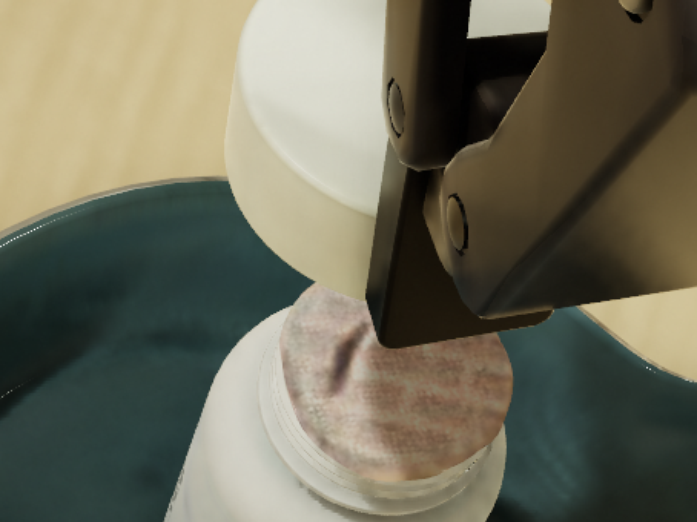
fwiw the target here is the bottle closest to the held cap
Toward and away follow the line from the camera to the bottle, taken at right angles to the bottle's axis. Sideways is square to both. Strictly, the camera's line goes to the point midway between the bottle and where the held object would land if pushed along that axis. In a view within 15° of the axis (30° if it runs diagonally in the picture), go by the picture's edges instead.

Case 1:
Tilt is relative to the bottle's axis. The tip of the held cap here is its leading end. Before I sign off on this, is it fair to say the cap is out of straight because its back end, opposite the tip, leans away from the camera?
Yes
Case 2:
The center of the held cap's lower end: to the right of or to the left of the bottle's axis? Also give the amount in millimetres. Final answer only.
Left, 13 mm
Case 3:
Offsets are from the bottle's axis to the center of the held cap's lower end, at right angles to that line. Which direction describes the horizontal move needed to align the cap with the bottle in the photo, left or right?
Right
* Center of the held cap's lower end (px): [401, 165]
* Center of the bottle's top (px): [400, 368]
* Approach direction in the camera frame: [-0.31, 0.40, 0.86]
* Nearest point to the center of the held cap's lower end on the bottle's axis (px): [496, 199]
